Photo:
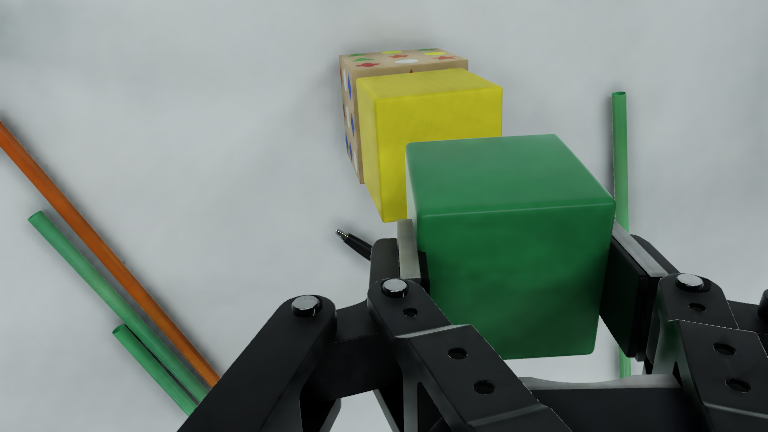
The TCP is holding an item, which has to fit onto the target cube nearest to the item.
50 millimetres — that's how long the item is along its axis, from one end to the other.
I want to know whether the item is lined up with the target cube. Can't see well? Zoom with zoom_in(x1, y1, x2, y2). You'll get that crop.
zoom_in(290, 0, 650, 360)
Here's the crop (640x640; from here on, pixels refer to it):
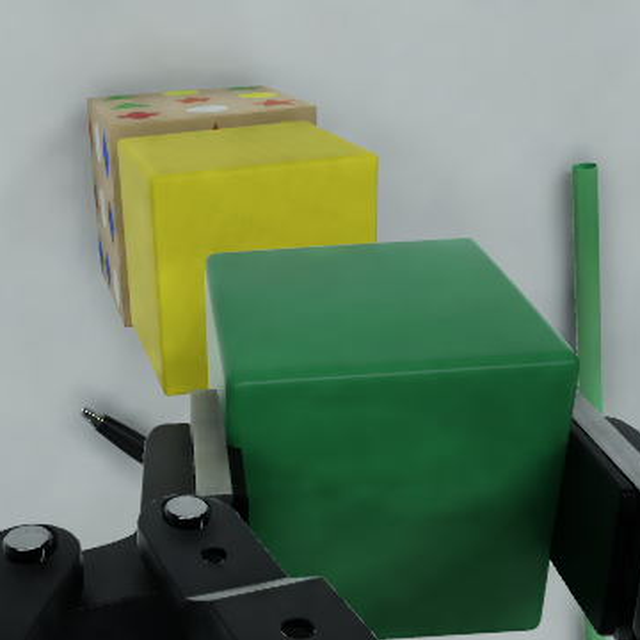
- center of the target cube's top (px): [269, 279]

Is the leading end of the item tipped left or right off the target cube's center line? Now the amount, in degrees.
right, 8.4 degrees

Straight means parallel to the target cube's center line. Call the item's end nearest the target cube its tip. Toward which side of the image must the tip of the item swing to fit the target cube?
Left

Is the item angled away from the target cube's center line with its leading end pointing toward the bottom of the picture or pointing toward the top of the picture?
up

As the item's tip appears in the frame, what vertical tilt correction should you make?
Tip tilted down

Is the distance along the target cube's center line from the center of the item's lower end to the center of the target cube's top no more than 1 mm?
no
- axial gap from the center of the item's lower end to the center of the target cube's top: 33.2 mm
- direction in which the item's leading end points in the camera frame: [-0.03, -0.46, 0.89]

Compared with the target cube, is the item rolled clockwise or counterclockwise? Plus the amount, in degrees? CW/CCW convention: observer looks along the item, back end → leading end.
clockwise, 0.3 degrees
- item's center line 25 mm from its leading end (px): [362, 429]
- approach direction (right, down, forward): [-0.18, -0.38, 0.91]
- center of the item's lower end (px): [336, 363]

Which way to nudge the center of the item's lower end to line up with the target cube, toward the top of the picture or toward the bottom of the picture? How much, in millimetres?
up, 7.0 mm

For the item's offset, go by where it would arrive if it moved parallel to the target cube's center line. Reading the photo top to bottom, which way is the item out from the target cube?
Toward the bottom
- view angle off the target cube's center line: 23.1 degrees

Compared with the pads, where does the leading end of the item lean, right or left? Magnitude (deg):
left, 1.6 degrees
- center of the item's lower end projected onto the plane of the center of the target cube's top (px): [286, 309]

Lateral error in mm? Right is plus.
4.1 mm

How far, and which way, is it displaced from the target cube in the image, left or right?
4.1 mm right

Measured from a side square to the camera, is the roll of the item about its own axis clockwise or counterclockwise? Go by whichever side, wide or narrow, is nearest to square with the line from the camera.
clockwise

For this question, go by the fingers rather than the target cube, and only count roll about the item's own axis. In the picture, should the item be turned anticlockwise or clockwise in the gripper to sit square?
clockwise

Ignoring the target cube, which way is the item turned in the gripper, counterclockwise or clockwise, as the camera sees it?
It's turned counterclockwise in the gripper.
